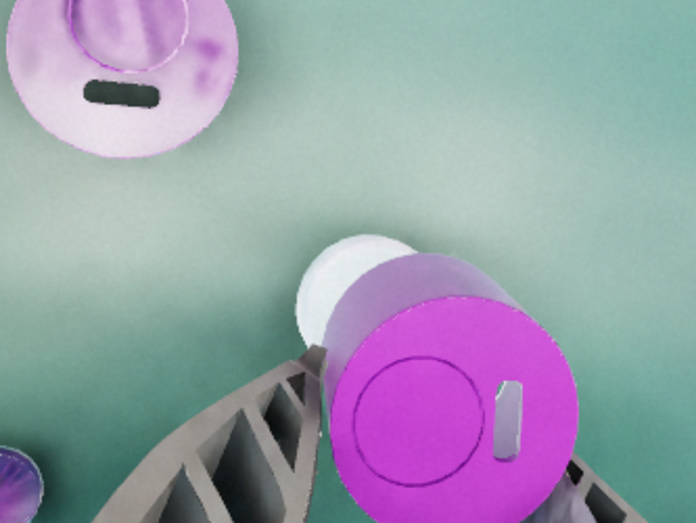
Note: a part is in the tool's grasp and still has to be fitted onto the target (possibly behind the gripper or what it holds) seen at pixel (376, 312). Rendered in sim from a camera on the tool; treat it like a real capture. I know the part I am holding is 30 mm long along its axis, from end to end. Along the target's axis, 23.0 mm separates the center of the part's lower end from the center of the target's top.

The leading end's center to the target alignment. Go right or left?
left
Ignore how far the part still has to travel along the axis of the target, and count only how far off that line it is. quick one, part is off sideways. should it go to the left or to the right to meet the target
to the left
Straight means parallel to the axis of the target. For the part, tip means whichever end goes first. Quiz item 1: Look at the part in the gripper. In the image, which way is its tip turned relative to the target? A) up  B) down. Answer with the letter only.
A
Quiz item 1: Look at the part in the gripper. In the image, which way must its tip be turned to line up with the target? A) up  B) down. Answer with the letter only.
B
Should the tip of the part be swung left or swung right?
It should be swung left.
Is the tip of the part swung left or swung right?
It's swung right.
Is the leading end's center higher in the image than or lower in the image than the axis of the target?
lower
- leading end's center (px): [422, 351]
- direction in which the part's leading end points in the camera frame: [-0.20, -0.05, 0.98]
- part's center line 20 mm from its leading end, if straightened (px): [466, 387]
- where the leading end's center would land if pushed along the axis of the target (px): [384, 320]
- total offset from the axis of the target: 2 mm
